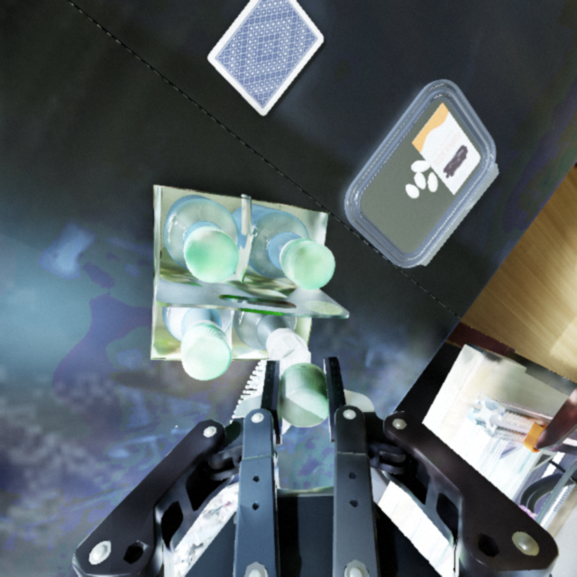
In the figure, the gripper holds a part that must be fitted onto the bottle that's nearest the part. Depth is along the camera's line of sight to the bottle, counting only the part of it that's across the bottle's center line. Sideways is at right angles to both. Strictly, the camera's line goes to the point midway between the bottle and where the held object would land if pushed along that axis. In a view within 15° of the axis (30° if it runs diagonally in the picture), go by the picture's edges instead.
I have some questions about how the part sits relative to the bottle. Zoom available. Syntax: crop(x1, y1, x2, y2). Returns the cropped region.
crop(250, 320, 350, 420)
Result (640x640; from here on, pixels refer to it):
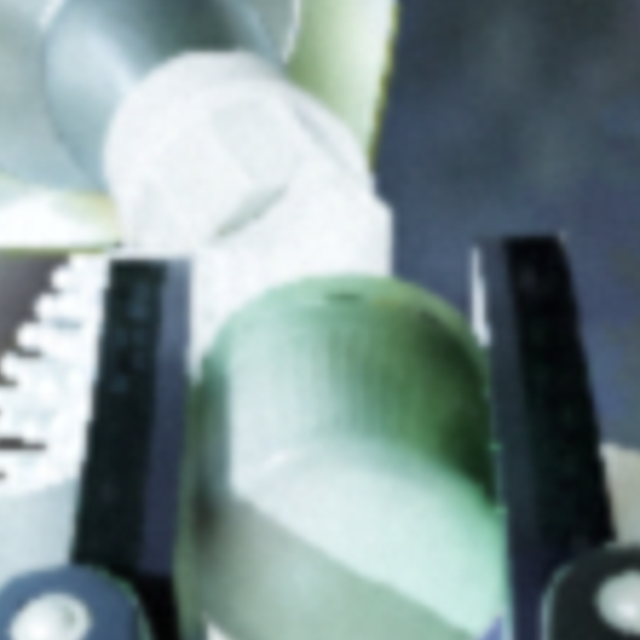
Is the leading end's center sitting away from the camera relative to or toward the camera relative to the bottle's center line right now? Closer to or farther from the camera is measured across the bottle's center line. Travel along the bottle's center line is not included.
away
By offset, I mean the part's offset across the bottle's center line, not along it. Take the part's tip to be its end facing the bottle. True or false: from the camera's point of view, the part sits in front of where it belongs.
False
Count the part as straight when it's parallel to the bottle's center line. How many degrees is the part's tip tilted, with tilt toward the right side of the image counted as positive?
21.0°
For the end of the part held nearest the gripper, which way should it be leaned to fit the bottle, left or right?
right
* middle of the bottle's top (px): (288, 268)
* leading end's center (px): (345, 390)
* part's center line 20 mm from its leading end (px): (350, 573)
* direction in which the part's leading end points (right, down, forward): [0.03, -0.44, 0.90]
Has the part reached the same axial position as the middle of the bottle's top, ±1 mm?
no
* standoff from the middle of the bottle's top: 16.0 mm
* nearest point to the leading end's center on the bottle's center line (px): (351, 361)
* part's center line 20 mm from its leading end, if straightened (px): (438, 533)
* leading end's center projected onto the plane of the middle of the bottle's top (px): (283, 295)
